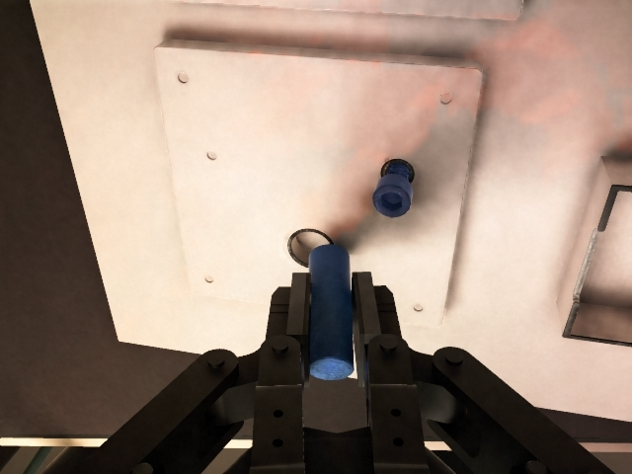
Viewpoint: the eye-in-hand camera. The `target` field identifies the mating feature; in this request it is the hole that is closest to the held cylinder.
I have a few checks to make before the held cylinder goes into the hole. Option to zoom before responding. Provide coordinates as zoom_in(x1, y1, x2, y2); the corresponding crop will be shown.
zoom_in(190, 170, 420, 400)
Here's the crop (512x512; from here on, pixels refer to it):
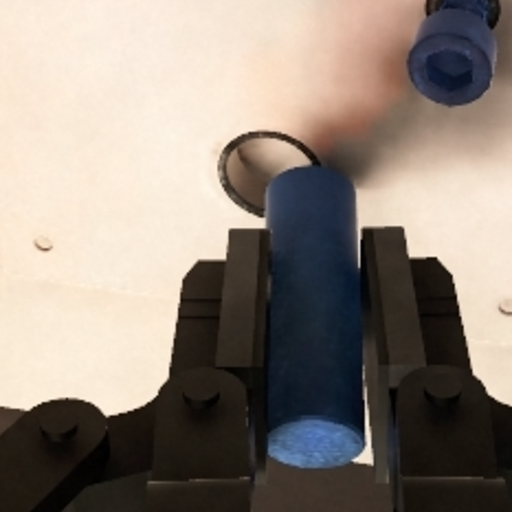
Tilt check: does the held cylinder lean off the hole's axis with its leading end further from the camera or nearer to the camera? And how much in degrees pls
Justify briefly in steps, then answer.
Leading end at x=311, y=193
30 mm back along its center line: x=312, y=337
If it were straight, that would be at x=275, y=306
The difference has a component of 23.9 px further from the camera
At about 4.62 px/mm, that's 23.9 / 4.62 = 5.2 mm
Its back end leans asin(5.2 / 30) = 10° that way, so its leading end points nearer to the camera
Final answer: 10° nearer
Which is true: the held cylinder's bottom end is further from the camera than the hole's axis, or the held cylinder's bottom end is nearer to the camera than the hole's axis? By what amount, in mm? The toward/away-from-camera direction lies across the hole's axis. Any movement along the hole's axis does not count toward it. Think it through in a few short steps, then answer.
Leading end at x=311, y=193, hole at x=271, y=176
Gap along the axis ≈ 5.7 mm
Pushed straight in, it lands at x=316, y=174
Its miss has a component of 16.1 px nearer to the camera
Scale that way ≈ 4.43 px/mm
Offset = 16.1 / 4.43 = 3.6 mm
Final answer: 3.6 mm nearer
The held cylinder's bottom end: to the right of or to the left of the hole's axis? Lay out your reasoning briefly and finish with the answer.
Leading end at x=311, y=193, hole at x=271, y=176
Gap along the axis ≈ 5.7 mm
Pushed straight in, it lands at x=316, y=174
Its miss has a component of 42.9 px to the right
Scale that way ≈ 5.58 px/mm
Offset = 42.9 / 5.58 = 7.7 mm
Final answer: Right
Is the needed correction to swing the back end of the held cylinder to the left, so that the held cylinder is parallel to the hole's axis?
Yes
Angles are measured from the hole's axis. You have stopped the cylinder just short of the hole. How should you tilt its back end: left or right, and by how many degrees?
Left, 14°
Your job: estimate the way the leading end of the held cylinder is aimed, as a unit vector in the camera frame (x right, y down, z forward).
[0.01, -0.74, 0.67]
